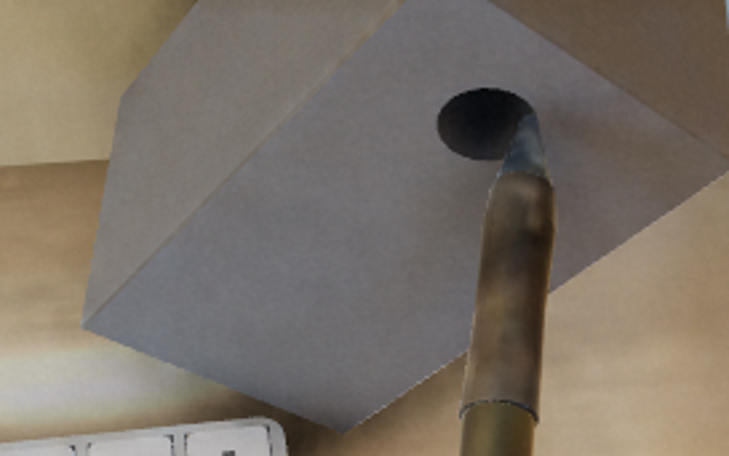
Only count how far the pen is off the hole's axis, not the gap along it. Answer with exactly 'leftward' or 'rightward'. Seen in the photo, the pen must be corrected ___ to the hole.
leftward

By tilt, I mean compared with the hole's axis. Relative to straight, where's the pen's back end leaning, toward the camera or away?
It's leaning away from the camera.

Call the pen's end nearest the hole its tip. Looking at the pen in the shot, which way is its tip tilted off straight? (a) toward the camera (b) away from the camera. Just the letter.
a

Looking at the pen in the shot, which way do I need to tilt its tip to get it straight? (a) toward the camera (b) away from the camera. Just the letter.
b

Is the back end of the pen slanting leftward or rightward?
It slants leftward.

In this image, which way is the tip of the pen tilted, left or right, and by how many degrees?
Right, 4 degrees

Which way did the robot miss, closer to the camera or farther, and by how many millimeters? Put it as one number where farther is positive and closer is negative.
-3.5 mm
